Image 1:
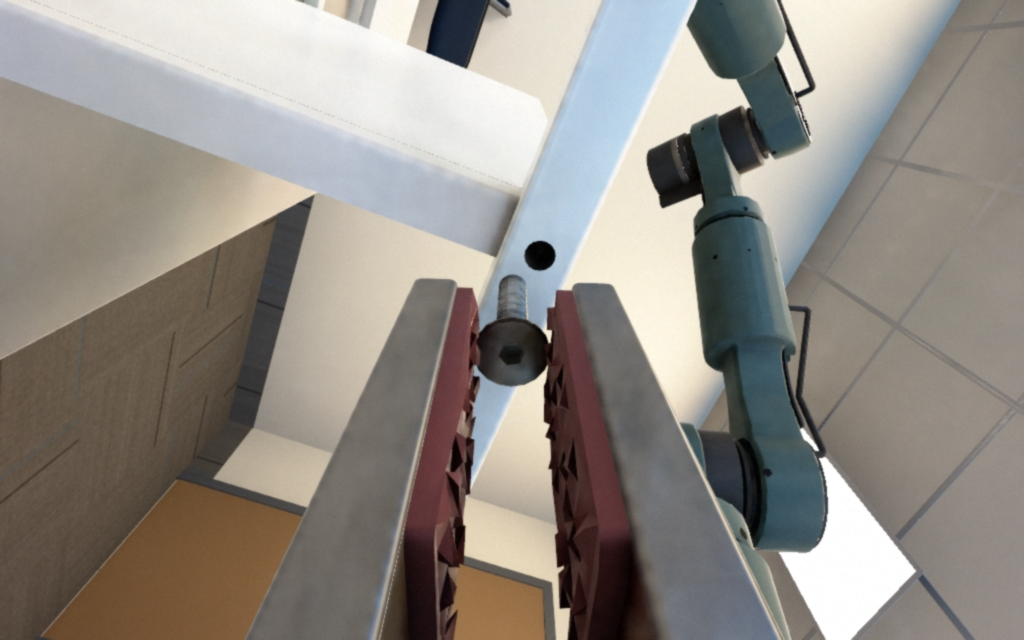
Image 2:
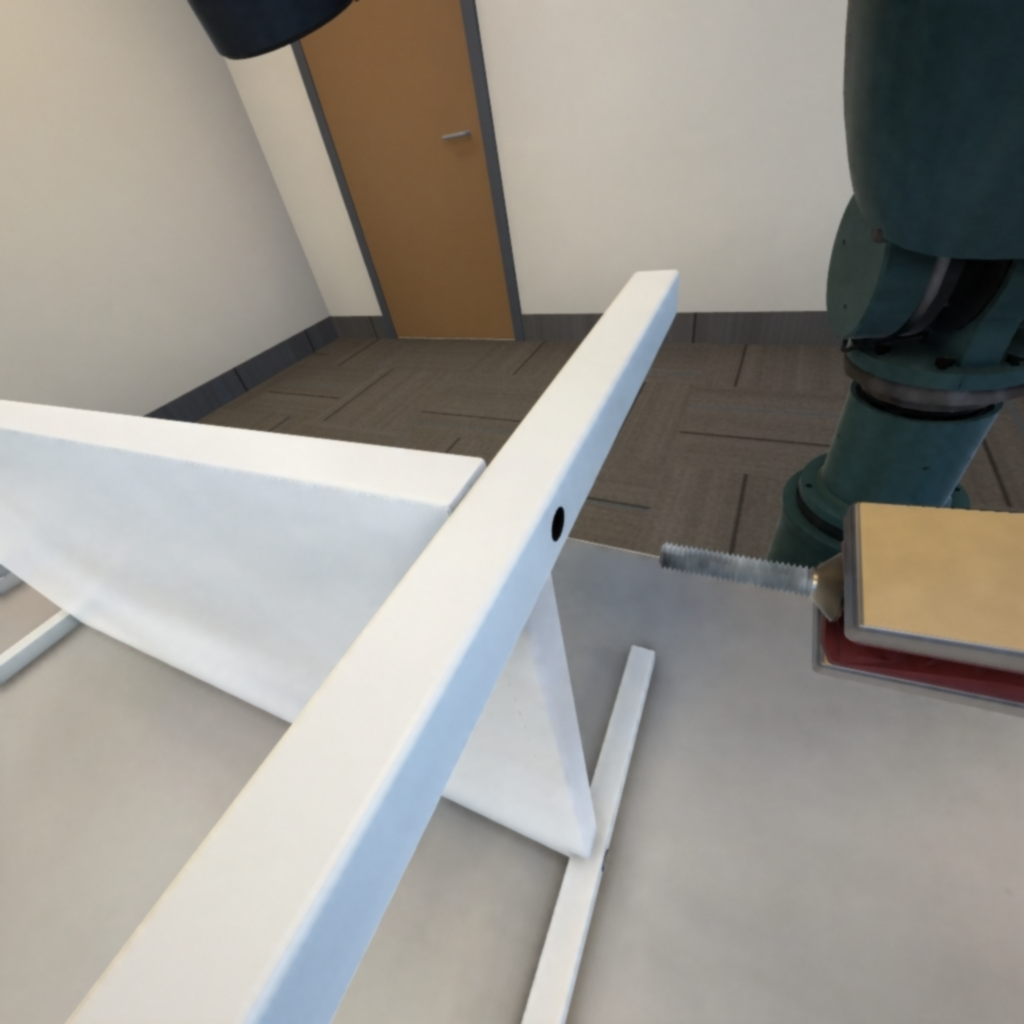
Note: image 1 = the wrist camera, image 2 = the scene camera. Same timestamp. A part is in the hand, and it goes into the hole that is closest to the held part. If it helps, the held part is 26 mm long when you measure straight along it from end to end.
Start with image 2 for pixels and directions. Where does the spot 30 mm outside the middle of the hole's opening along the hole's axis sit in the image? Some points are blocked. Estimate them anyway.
[744, 556]
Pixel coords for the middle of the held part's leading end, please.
[661, 554]
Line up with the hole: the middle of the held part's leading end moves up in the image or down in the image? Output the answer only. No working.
up
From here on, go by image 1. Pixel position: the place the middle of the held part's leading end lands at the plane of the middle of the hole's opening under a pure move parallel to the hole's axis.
[514, 255]
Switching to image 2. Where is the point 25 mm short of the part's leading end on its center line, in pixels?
[834, 586]
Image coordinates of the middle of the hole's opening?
[558, 524]
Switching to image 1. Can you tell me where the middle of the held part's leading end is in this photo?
[512, 286]
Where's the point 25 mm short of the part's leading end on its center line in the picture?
[511, 351]
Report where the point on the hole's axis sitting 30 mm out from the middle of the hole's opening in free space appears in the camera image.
[544, 315]
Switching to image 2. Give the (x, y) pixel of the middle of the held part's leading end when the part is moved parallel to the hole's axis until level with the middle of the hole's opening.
[563, 536]
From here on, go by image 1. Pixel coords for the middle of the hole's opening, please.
[539, 255]
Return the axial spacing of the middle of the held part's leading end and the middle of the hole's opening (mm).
18 mm
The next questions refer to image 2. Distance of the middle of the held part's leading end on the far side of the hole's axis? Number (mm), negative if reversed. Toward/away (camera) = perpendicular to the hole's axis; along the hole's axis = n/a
+5
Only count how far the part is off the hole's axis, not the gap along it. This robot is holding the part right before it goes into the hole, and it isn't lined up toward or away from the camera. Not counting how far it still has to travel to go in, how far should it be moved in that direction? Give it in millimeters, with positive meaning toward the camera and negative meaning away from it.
+5 mm
